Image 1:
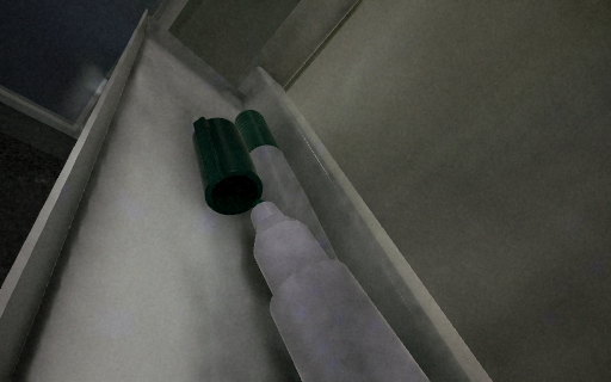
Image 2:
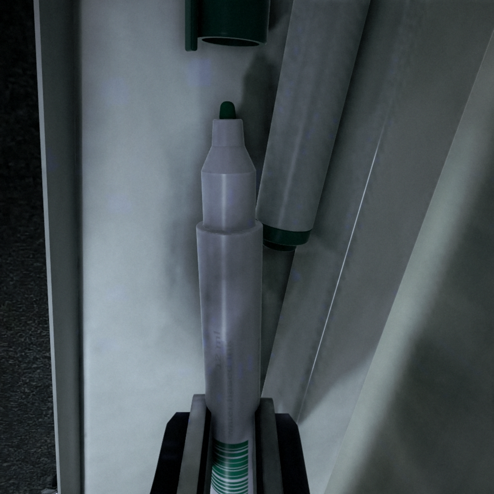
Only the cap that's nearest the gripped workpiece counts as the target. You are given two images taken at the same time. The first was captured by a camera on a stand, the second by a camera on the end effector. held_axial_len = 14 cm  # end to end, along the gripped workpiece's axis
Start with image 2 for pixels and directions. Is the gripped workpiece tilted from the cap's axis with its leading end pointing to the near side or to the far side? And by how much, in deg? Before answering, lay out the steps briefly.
Leading end at (227, 101)
50 mm back along its center line: (230, 293)
If it were straight, that would be at (219, 286)
The difference has a component of 7.5 px to the near side
At about 1.79 px/mm, that's 7.5 / 1.79 = 4.2 mm
Its rear end leans asin(4.2 / 50) = 5° that way, so its leading end points to the far side
Final answer: far side, 5°

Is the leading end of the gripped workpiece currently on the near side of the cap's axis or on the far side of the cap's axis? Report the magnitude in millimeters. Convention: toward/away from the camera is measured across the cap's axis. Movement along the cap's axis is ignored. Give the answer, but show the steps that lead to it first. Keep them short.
Image 2: leading end at (227, 101), cap at (230, 42)
Image 1: leading end at (257, 202), cap at (235, 194)
Let g be the gap along the axis, d the offset away from image 2's camera, and s the offset to the right in image 2
s ≈ -0.2 mm
In image 2 it looks 12.1 mm out along the axis: 0.99 g + 0.11 d = 12.1
In image 1 it looks 4.8 mm across the axis (right is positive): -0.64 d + 0.76 s = 4.8
Solving: g = 13.1 mm, d = -7.7 mm
Final answer: near side, 7.7 mm

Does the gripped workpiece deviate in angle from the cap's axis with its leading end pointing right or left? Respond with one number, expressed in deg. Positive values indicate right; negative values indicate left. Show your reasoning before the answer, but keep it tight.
Leading end at (227, 101)
50 mm back along its center line: (230, 293)
If it were straight, that would be at (219, 286)
The difference has a component of 11.2 px right
At about 3.49 px/mm, that's 11.2 / 3.49 = 3.2 mm
Its rear end leans asin(3.2 / 50) = 4° that way, so its leading end points left
Final answer: -4
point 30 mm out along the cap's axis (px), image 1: (261, 273)
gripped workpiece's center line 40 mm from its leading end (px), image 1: (335, 333)
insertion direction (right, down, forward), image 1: [-0.35, -0.61, 0.70]
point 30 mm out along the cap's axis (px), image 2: (225, 167)
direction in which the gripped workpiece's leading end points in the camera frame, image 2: [0.00, -0.95, -0.32]
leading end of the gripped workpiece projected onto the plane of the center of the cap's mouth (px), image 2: (229, 37)
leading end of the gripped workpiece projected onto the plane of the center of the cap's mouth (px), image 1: (246, 174)

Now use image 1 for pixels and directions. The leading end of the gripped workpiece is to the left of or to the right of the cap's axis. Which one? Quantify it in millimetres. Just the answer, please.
right, 5.0 mm

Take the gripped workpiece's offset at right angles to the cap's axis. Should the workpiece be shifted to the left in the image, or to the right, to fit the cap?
It should be shifted to the left.
